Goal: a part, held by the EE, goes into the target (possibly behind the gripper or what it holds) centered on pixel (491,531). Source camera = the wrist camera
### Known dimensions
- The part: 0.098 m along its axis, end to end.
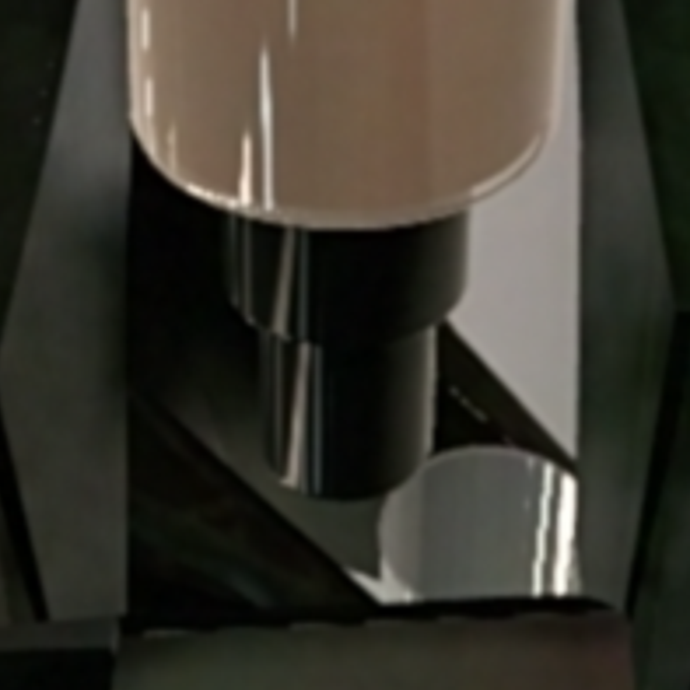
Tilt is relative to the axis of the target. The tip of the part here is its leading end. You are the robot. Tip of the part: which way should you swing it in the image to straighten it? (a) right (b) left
b

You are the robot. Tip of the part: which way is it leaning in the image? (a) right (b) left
a

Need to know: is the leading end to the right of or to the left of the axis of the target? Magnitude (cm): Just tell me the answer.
left, 1.48 cm

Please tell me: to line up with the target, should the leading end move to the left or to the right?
right

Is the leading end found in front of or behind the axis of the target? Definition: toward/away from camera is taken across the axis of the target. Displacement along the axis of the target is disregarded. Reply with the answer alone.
in front

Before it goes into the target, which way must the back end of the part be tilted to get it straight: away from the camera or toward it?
The back end must be tilted 9.3° toward the camera.

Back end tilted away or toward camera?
away
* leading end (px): (346, 453)
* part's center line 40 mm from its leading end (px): (347, 95)
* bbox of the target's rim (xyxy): [384, 451, 596, 617]
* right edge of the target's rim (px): (598, 538)
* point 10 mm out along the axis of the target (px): (498, 465)
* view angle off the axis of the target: 39.3 deg
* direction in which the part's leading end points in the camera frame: [-0.05, 0.86, 0.50]
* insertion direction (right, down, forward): [-0.08, 0.77, 0.63]
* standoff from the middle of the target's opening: 1.25 cm
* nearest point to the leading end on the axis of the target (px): (500, 448)
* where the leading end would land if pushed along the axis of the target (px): (343, 536)
